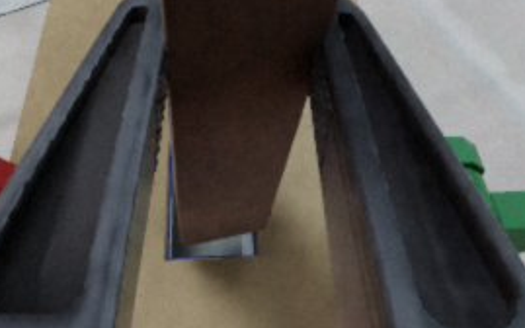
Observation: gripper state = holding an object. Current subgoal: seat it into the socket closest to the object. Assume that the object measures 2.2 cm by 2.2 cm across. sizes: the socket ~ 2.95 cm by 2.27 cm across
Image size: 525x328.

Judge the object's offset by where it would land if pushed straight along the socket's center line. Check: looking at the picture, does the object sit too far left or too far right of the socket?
Too far right
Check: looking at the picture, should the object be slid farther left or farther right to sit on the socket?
Farther left
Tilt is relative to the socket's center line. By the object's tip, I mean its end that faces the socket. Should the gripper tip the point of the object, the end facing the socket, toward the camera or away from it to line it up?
Toward the camera
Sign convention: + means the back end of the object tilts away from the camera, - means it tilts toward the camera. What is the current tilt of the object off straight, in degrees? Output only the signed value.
-11
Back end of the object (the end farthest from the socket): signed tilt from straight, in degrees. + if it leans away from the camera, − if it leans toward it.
-11°
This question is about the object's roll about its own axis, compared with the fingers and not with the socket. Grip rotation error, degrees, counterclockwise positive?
+12°
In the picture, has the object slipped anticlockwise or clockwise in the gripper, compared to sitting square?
anticlockwise
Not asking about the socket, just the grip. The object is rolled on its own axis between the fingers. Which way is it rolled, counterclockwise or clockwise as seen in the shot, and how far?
Counterclockwise, 12°
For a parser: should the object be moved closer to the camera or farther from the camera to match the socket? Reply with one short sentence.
It should be moved farther from the camera.
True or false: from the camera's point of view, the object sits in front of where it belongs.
True
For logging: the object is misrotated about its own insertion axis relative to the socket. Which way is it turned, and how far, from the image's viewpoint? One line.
counterclockwise 8 degrees
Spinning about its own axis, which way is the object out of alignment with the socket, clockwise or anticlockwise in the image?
It's out anticlockwise.
